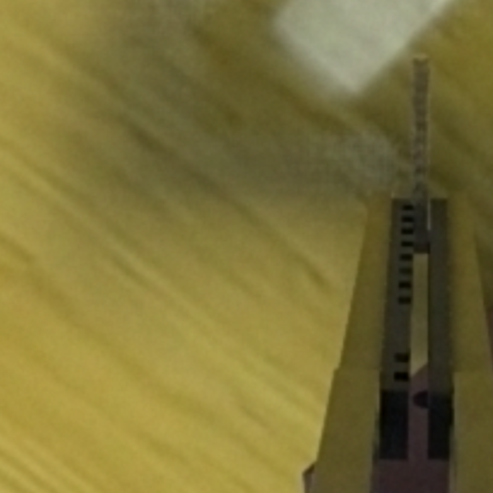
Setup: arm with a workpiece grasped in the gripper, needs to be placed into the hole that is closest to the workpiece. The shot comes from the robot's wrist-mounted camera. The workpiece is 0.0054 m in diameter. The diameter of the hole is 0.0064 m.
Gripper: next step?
Tilt the workpiece's back end 4° left and 7° away from the camera, pivoting on its leading end. Shift the workpiece 3.5 mm towards the camera. Then guide it straight in.

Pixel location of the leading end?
(418, 249)

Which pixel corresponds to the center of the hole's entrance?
(429, 398)

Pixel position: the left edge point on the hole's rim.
(411, 399)

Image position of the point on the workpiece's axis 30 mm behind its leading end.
(420, 90)

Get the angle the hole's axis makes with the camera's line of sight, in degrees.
59°

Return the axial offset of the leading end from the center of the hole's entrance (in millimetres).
28.0 mm

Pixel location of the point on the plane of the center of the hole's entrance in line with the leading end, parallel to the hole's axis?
(427, 388)

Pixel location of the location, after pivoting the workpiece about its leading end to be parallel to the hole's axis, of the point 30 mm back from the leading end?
(408, 85)
